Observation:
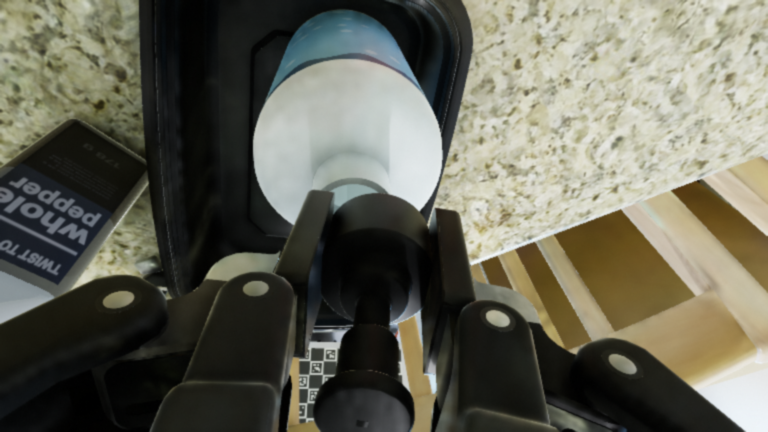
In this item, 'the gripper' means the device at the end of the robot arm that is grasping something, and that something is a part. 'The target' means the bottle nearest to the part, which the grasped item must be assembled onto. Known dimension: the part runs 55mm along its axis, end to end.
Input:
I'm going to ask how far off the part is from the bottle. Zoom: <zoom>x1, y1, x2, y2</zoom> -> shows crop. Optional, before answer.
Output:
<zoom>220, 22, 630, 432</zoom>
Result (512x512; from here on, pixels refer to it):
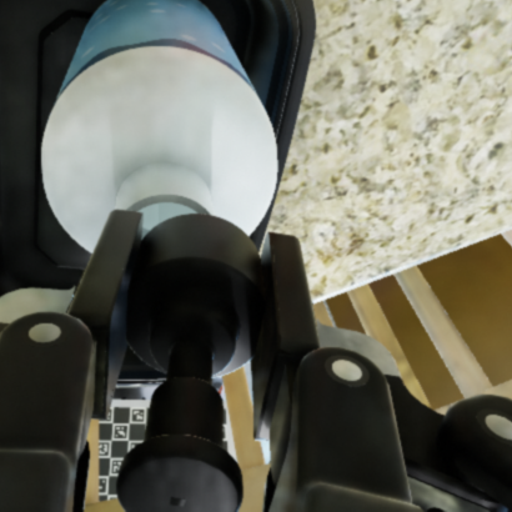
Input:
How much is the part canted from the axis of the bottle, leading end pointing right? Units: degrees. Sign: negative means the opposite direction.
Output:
7
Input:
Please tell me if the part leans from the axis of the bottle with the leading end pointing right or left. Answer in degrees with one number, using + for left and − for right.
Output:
-7
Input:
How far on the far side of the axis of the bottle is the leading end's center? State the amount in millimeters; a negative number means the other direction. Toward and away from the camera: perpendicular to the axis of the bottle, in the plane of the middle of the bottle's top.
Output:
2
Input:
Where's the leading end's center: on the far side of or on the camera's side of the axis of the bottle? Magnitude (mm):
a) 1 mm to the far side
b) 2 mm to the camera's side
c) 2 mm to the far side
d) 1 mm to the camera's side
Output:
c
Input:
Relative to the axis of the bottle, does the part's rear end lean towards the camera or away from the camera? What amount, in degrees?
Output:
towards, 7 deg
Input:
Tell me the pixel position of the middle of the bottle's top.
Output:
x=166, y=241
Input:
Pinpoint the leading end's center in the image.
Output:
x=197, y=270
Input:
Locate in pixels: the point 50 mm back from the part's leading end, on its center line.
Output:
x=181, y=462
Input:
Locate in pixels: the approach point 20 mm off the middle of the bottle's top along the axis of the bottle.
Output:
x=169, y=298
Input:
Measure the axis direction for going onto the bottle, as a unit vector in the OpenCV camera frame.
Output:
[-0.09, -0.57, 0.82]
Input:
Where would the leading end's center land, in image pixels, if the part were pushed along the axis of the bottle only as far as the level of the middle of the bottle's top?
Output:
x=194, y=247
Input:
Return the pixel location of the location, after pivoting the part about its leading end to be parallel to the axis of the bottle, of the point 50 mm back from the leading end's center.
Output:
x=226, y=489
